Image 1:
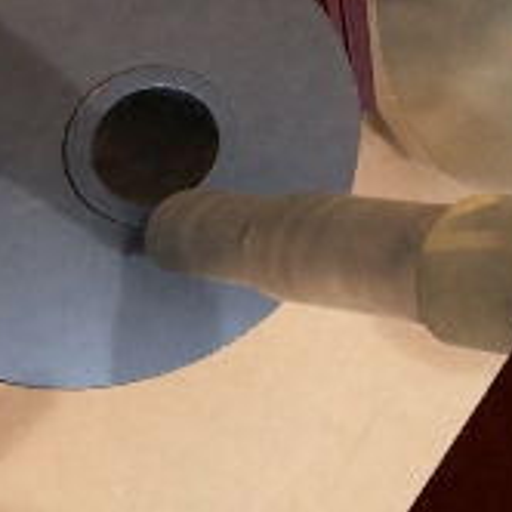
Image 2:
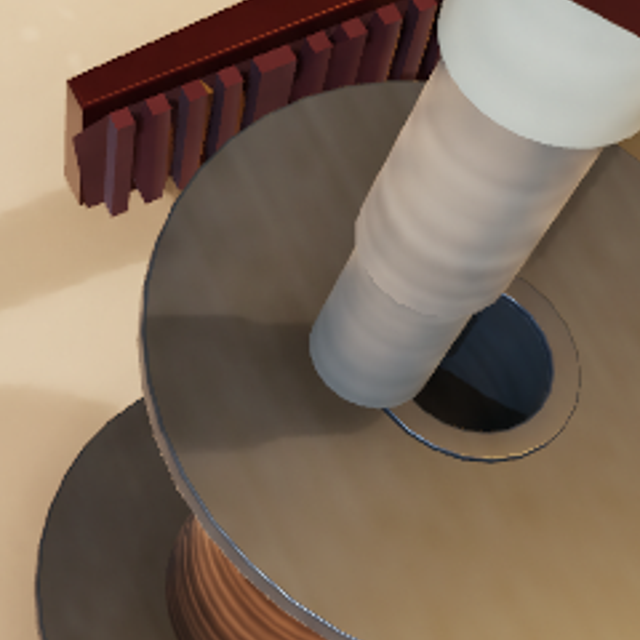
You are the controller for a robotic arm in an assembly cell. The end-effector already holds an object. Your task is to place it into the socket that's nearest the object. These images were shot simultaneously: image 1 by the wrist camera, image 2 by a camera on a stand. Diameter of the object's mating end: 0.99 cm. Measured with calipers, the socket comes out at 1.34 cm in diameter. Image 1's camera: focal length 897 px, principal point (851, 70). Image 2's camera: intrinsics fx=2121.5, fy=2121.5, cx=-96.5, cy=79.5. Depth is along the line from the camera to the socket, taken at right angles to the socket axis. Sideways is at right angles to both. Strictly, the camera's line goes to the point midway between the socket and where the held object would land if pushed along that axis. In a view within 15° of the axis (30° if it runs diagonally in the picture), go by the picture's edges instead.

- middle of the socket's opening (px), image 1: (159, 145)
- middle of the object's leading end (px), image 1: (186, 230)
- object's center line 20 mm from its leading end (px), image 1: (303, 245)
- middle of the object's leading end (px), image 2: (366, 357)
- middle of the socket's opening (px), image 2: (470, 354)
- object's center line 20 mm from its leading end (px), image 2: (438, 238)
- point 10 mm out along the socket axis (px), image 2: (509, 300)
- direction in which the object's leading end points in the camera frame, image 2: [-0.08, 0.55, 0.83]
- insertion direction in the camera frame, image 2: [-0.09, 0.54, 0.84]
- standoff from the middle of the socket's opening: 0.003 m
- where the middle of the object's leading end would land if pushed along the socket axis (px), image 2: (357, 372)
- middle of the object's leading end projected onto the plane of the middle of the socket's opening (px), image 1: (170, 228)
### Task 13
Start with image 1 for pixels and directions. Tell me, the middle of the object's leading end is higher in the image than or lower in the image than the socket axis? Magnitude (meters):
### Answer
0.010 m lower
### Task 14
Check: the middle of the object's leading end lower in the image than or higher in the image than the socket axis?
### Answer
lower
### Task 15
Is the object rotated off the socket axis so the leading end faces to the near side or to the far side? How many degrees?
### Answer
1° to the far side
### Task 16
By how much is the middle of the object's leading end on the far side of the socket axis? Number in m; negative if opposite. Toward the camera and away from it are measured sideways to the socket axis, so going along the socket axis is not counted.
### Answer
0.003
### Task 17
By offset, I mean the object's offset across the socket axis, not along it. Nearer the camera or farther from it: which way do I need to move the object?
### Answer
Nearer the camera.
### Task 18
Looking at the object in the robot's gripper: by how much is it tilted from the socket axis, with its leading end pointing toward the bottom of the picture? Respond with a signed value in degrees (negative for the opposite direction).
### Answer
0
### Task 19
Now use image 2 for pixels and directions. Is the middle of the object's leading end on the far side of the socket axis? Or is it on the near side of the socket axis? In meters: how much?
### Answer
0.008 m to the near side
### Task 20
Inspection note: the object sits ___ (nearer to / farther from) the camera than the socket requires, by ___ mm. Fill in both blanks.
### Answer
Nearer to, 8 mm
